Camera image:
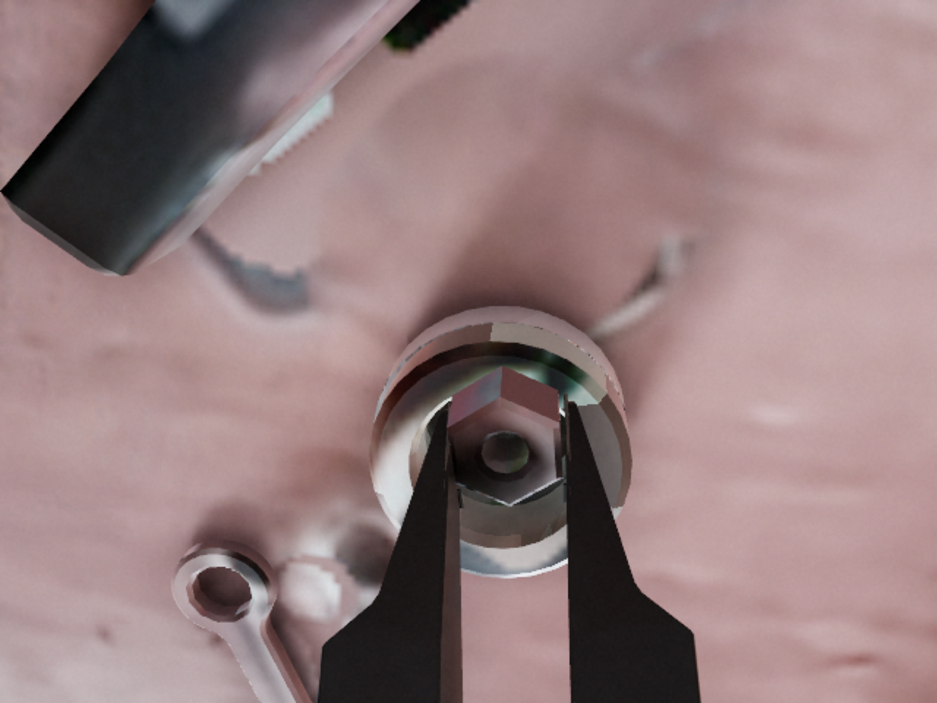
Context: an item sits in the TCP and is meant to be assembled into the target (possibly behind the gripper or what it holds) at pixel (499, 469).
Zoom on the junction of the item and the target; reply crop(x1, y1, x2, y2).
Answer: crop(280, 90, 780, 590)
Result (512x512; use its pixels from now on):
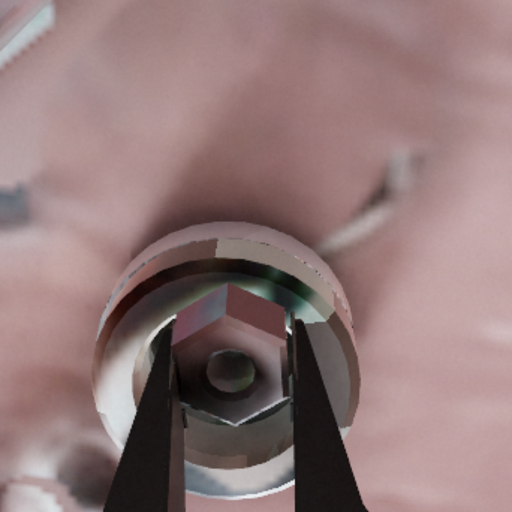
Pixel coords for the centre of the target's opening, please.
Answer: [224, 388]
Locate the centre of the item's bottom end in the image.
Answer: [232, 334]
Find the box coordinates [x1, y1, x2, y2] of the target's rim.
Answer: [134, 305, 315, 467]
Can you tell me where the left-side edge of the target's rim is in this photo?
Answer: [134, 376]
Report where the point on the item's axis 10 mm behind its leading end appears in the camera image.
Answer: [230, 375]
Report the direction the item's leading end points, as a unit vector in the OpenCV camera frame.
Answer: [0.06, -0.44, 0.90]
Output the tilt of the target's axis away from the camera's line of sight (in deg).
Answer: 28 degrees
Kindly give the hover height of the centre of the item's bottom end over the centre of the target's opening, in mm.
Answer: 6.4 mm
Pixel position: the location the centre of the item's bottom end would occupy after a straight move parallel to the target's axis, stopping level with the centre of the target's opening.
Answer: [235, 314]
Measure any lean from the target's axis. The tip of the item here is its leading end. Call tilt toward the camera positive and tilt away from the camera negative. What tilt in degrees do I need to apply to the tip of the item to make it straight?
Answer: -5°
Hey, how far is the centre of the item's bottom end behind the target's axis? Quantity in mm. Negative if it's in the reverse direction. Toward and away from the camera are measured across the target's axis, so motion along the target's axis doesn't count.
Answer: -11.4
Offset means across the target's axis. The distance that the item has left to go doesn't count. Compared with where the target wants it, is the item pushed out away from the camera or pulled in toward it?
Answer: Pulled in
